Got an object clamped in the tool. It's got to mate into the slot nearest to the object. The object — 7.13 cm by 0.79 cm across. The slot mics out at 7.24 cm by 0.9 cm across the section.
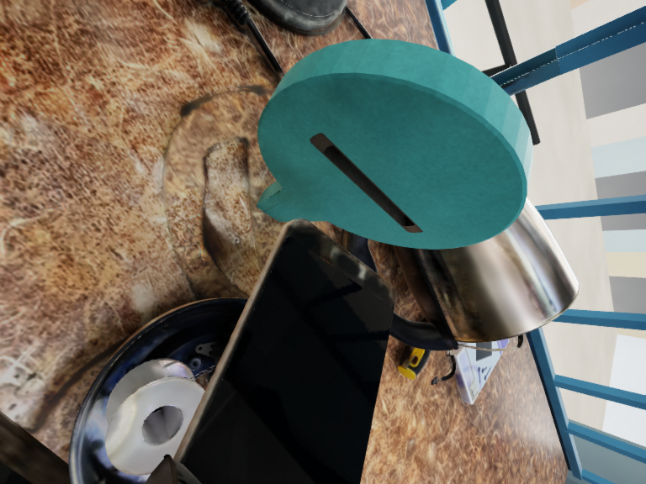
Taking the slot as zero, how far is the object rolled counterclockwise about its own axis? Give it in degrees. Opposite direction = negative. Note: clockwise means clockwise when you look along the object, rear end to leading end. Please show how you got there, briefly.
Across its leading end, its midline runs from (297, 217) to (389, 286)
Matched to the slot, that would run from (300, 216) to (386, 286)
So it's rolled about 3° counterclockwise
Answer: 3
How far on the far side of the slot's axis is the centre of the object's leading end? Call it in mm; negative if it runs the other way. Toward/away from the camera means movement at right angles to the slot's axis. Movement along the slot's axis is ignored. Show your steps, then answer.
Leading end at (348, 255), slot at (373, 191)
Gap along the axis ≈ 40.5 mm
Pushed straight in, it lands at (375, 186)
Its miss has a component of 5.5 px towards the camera
Scale that way ≈ 1.02 px/mm
Offset = 5.5 / 1.02 = 5.4 mm
Answer: -5.4
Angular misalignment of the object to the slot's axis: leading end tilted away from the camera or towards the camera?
away
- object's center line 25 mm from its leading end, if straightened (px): (329, 305)
